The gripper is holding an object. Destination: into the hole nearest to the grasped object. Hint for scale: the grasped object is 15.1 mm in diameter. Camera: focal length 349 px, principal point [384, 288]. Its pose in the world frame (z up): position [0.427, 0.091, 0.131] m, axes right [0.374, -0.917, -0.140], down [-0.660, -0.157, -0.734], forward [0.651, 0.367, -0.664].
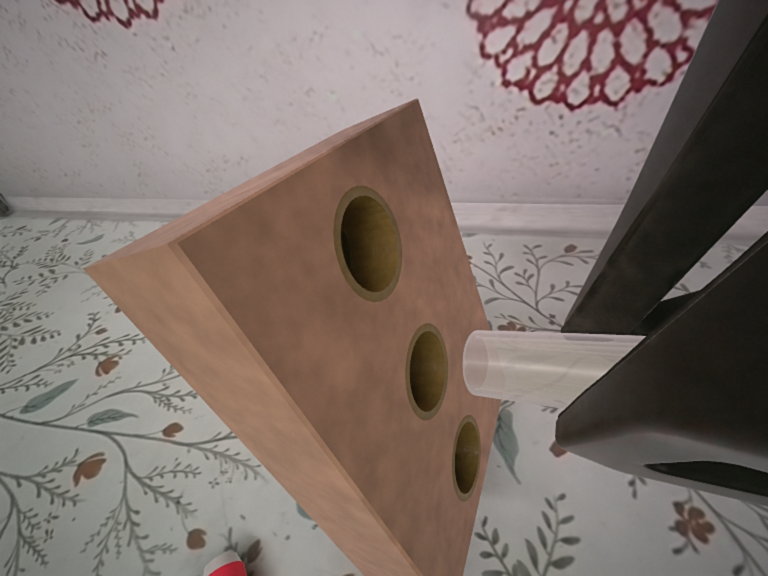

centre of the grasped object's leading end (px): [476, 362]
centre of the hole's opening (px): [429, 370]
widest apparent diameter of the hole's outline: 81 px
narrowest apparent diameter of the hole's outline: 36 px
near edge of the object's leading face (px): [462, 361]
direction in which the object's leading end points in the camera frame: [-0.77, 0.05, 0.63]
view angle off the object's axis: 65.3°
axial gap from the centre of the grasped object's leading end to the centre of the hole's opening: 8.7 mm
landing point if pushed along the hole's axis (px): [443, 360]
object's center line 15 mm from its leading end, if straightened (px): [545, 365]

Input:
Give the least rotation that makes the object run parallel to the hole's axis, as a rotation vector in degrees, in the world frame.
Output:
[3, 2, 5]

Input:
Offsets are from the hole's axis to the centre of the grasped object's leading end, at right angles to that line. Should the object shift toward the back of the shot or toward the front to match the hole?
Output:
Toward the front

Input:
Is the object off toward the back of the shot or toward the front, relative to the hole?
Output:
Toward the back

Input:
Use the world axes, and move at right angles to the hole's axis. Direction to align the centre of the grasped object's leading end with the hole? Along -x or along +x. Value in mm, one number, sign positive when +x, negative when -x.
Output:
-6.6

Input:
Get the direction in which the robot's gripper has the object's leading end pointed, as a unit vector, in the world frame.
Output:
[0.09, 0.93, -0.35]

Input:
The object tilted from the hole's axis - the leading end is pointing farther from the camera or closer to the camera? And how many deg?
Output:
5.5° farther

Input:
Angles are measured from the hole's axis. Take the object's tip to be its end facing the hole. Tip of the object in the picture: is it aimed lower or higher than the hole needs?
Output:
higher

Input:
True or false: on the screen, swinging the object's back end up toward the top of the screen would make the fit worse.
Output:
False

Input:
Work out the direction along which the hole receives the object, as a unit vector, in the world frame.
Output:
[0.00, 0.95, -0.30]

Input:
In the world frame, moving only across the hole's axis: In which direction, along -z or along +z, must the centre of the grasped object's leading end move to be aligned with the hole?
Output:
+z
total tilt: 6.0°
